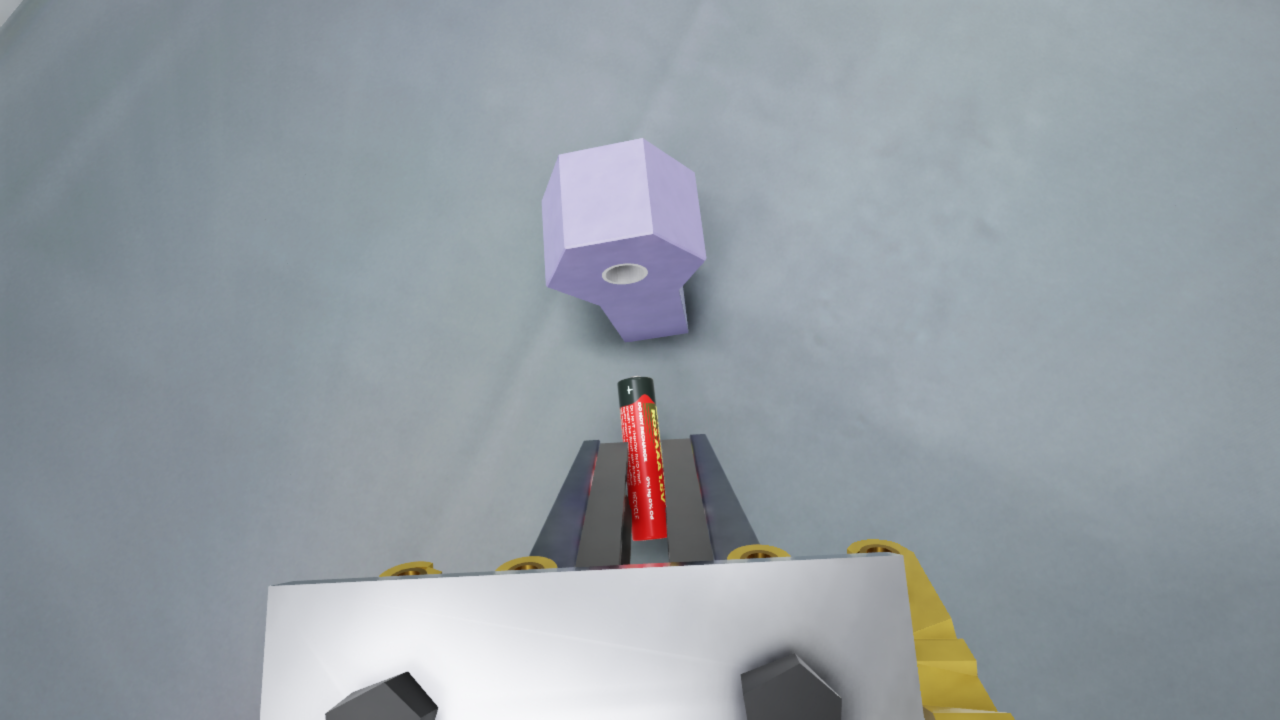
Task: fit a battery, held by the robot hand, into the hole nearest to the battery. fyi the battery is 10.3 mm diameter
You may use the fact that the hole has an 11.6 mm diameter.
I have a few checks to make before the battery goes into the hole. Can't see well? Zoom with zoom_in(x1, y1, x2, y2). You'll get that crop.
zoom_in(420, 230, 790, 600)
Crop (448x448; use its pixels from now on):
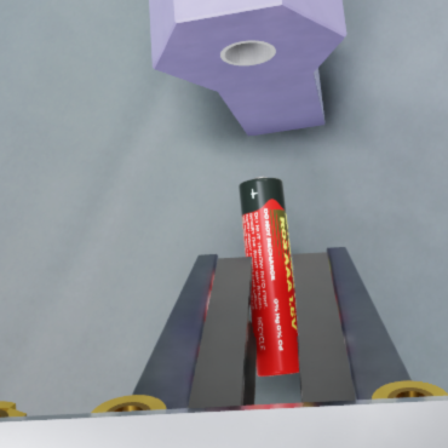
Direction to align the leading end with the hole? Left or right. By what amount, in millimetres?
left, 0.1 mm
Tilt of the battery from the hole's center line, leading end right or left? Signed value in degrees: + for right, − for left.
-0.7
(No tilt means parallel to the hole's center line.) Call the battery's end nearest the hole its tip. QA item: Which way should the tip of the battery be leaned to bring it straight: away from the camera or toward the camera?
The tip should be leaned 4.9° away from the camera.
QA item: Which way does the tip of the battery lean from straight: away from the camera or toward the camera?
The tip leans 4.9° toward the camera.
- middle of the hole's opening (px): x=248, y=53
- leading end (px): x=260, y=178
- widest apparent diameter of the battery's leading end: 44 px
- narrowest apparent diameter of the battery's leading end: 10 px
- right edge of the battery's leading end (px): x=282, y=175
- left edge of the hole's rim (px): x=224, y=55
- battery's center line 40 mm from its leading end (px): x=278, y=354
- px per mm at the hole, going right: 4.1
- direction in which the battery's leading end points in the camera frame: [-0.10, -0.97, 0.24]
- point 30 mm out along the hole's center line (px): x=258, y=169
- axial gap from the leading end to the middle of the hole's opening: 32.2 mm
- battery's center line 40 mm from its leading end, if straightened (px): x=276, y=354
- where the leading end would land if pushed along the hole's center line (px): x=248, y=52
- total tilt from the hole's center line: 4.9°
